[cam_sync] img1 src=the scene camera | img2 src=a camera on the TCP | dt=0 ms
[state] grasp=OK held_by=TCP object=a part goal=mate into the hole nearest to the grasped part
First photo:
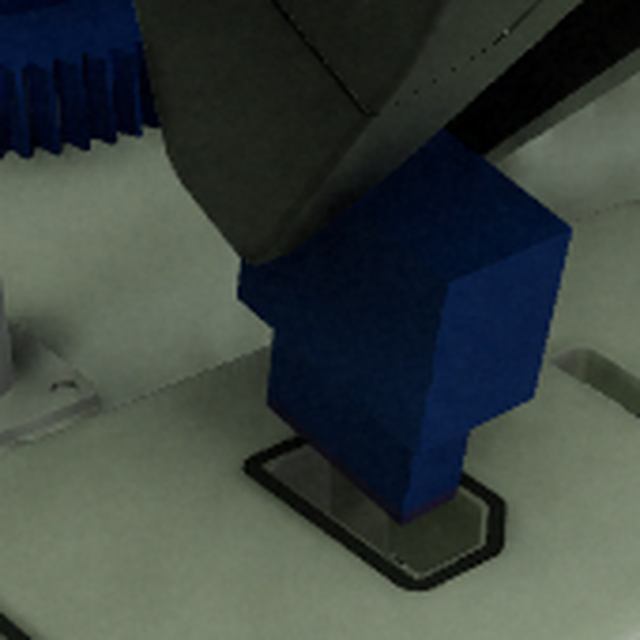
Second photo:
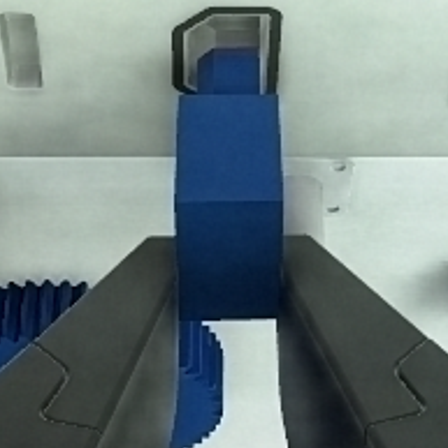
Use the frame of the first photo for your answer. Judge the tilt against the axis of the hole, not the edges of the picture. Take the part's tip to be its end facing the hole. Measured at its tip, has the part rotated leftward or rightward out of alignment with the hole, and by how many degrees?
Leftward, 6°

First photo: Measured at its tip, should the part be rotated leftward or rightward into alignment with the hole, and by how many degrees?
Rightward, 6°

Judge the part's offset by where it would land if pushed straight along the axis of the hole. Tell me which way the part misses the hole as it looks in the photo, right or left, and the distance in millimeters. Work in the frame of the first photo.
Left, 1 millimeter

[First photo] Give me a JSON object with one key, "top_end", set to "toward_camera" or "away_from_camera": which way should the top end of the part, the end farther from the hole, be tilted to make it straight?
{"top_end": "away_from_camera"}

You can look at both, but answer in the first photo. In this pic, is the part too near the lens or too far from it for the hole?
Too far

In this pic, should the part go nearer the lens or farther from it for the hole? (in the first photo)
Nearer
